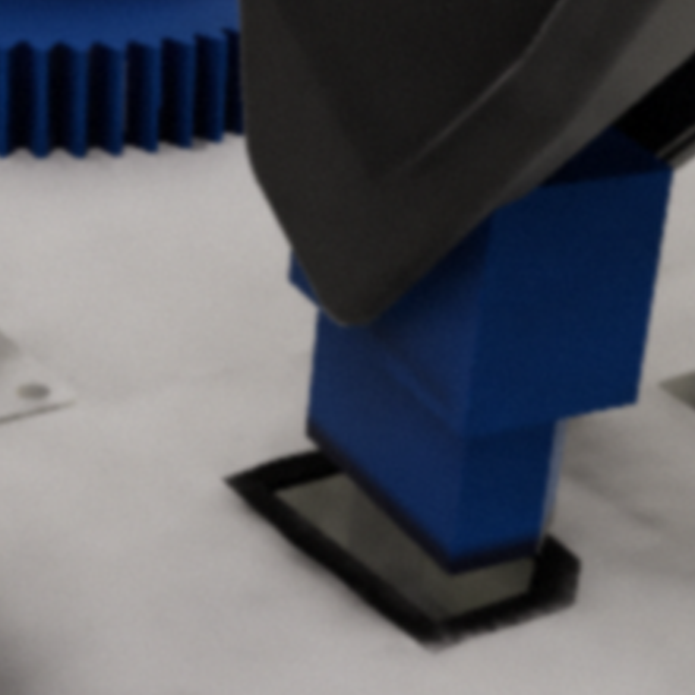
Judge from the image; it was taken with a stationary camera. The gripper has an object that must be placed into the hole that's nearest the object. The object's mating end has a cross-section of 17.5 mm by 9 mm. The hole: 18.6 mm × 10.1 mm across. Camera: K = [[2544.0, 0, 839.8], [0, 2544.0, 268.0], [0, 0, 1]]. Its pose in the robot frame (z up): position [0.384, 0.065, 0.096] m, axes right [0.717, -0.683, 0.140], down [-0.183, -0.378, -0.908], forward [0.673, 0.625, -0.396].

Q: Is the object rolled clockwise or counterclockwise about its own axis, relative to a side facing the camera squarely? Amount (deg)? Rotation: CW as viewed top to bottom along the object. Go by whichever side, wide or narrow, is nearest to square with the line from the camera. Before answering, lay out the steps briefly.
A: Across its bottom, its midline runs from (374, 502) to (503, 475)
Square to the camera, that would run from (364, 480) to (514, 496)
So it's rolled about 34° counterclockwise
Answer: counterclockwise, 34 deg
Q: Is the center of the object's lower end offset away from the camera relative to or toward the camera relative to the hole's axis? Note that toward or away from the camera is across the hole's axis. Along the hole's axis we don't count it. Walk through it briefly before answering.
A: Bottom at (439, 488), hole at (415, 530)
Gap along the axis ≈ 4.1 mm
Pushed straight in, it lands at (434, 547)
Its miss has a component of 15.3 px toward the camera
Scale that way ≈ 8.3 px/mm
Offset = 15.3 / 8.3 = 1.8 mm
Answer: toward
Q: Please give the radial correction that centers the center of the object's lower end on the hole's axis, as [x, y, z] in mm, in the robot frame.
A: [0.1, 2.2, 0.0]
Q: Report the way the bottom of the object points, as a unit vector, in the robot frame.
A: [-0.02, 0.03, -1.00]
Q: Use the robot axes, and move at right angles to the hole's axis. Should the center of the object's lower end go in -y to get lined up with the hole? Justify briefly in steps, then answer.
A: Move right ≈ -1.3 mm, along [0.79, -0.61, 0.00]
Move away from the camera ≈ 1.8 mm, along [0.61, 0.79, 0.00]
y: -1.3 × -0.61 + 1.8 × 0.79 = 2.2 mm
Answer: no
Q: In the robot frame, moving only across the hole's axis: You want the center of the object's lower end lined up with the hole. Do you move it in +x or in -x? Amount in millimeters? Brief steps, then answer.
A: Move right ≈ -1.3 mm, along [0.79, -0.61, 0.00]
Move away from the camera ≈ 1.8 mm, along [0.61, 0.79, 0.00]
x: -1.3 × 0.79 + 1.8 × 0.61 = 0.1 mm
Answer: +x, 0.1 mm
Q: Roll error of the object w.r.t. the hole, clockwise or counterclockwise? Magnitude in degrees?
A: clockwise, 5 deg
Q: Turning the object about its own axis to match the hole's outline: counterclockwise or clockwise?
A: counterclockwise
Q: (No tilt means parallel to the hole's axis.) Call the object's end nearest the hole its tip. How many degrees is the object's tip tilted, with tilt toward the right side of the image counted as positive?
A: -2°
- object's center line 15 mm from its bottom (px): (468, 265)
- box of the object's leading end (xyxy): [305, 419, 549, 573]
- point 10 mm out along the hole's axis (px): (427, 386)
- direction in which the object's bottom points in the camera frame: [-0.17, 0.90, 0.40]
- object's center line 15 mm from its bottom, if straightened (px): (459, 263)
